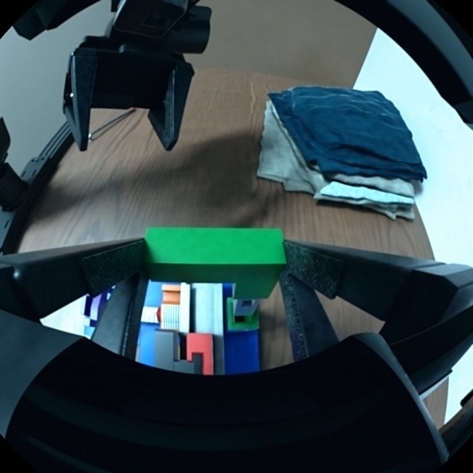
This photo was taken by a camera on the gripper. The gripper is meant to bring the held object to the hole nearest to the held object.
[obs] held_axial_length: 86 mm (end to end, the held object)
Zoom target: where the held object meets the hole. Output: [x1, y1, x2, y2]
[180, 260, 280, 360]
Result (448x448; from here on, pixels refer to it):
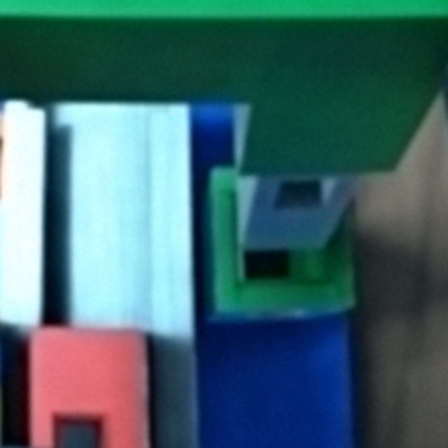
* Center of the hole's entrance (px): (282, 238)
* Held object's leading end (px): (276, 219)
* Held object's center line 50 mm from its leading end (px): (316, 97)
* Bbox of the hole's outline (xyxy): [234, 191, 331, 285]
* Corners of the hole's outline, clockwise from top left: (234, 194), (326, 191), (331, 281), (237, 285)
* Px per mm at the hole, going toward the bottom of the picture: 5.5
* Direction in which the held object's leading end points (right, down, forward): [-0.08, 0.60, 0.79]
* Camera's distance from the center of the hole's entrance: 17.1 cm
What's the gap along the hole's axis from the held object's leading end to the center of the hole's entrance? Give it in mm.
Unclear from nearly end-on: roughly 3 to 21 mm. A look from the side would settle it.
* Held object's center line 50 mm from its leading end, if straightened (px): (323, 161)
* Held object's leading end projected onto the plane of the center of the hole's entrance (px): (273, 223)
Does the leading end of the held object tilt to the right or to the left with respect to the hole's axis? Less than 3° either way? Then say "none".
none
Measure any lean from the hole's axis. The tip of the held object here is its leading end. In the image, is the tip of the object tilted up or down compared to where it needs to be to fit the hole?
down
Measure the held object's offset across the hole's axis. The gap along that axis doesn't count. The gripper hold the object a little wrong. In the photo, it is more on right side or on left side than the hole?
Left side
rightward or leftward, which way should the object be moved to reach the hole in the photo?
rightward
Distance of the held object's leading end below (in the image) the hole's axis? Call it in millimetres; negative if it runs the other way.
-2.6
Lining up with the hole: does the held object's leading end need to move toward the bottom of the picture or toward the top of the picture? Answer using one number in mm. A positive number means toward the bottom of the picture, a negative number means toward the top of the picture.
2.6
